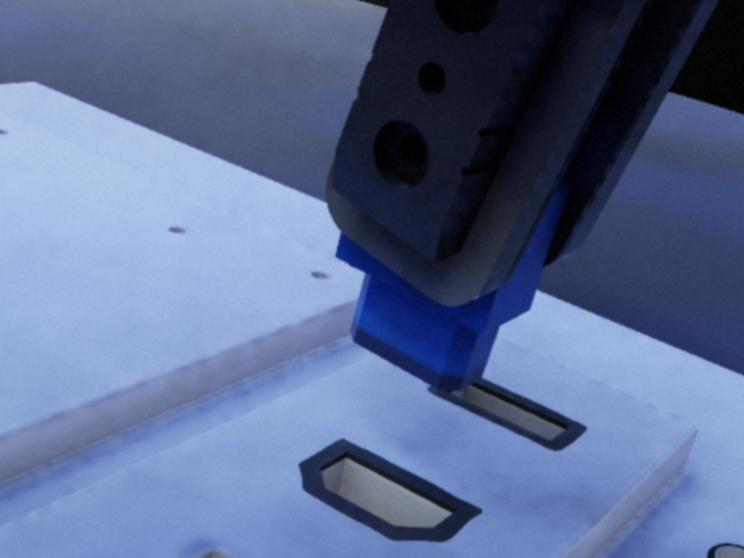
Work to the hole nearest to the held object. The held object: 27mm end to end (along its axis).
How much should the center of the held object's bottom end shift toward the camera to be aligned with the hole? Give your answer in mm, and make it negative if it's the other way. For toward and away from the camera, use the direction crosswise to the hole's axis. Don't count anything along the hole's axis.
0.3

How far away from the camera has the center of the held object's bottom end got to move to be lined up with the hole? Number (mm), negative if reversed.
-0.3

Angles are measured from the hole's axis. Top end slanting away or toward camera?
toward

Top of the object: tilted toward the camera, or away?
Toward

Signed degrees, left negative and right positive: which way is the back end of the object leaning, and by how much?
+4°

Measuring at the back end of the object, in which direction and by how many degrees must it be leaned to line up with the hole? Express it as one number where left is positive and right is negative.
+4°
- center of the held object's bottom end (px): (411, 356)
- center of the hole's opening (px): (381, 492)
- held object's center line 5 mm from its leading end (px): (421, 322)
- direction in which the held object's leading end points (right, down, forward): [-0.26, 0.82, 0.51]
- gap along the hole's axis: 20.2 mm
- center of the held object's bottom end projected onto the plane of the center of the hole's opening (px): (381, 490)
